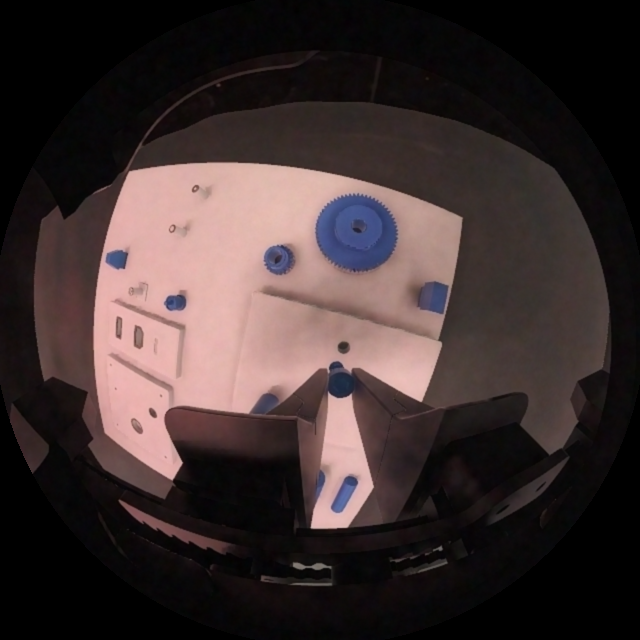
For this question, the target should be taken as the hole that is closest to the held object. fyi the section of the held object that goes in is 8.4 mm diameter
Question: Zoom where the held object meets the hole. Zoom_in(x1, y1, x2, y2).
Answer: zoom_in(290, 310, 390, 410)
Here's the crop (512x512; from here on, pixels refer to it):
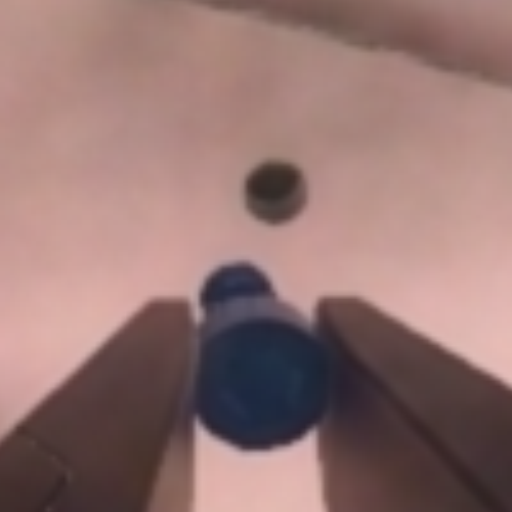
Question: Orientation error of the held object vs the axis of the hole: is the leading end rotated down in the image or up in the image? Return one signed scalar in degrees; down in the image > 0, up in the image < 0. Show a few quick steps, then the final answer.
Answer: Leading end at (236, 296)
20 mm back along its center line: (254, 357)
If it were straight, that would be at (240, 359)
The difference has a component of 1.7 px up in the image
At about 9.8 px/mm, that's 1.7 / 9.8 = 0.2 mm
Its back end leans asin(0.2 / 20) = 1° that way, so its leading end points down in the image
So: +1
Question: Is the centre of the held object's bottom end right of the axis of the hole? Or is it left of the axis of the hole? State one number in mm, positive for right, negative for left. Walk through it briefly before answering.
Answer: Leading end at (236, 296), hole at (275, 193)
Gap along the axis ≈ 34.2 mm
Pushed straight in, it lands at (231, 223)
Its miss has a component of 43.7 px left
Scale that way ≈ 7.14 px/mm
Offset = 43.7 / 7.14 = 6.1 mm
So: -6.1
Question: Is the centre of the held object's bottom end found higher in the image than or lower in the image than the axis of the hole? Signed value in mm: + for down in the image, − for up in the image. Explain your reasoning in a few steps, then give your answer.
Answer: Leading end at (236, 296), hole at (275, 193)
Gap along the axis ≈ 34.2 mm
Pushed straight in, it lands at (231, 223)
Its miss has a component of 30.4 px down in the image
Scale that way ≈ 6.95 px/mm
Offset = 30.4 / 6.95 = 4.4 mm
So: +4.4
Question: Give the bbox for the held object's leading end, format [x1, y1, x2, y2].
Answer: [199, 260, 273, 331]
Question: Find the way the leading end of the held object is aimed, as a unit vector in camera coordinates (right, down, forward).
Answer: [-0.01, -0.08, 1.00]
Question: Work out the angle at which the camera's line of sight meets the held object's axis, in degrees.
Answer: 18
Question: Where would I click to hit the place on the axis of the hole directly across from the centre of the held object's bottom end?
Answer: (292, 258)
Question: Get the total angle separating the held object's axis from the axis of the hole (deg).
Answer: 4
